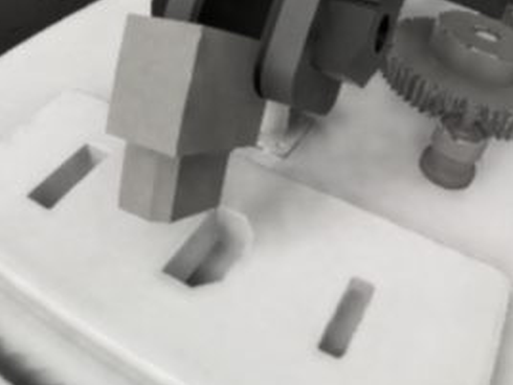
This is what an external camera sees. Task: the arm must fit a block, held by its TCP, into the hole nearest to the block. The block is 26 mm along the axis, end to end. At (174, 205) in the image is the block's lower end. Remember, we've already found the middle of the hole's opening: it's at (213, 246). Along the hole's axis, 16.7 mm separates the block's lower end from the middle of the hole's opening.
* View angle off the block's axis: 71°
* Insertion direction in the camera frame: [-0.19, 0.65, 0.73]
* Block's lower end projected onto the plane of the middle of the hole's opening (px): (182, 271)
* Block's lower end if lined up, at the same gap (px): (211, 179)
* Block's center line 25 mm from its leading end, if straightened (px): (163, 55)
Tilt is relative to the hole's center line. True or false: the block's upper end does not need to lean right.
true
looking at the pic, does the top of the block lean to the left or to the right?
right
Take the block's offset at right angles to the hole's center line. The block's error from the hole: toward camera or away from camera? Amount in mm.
Toward camera, 4.9 mm.
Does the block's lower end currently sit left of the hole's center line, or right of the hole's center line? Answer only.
Left
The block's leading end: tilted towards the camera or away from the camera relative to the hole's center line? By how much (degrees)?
Towards, 28°
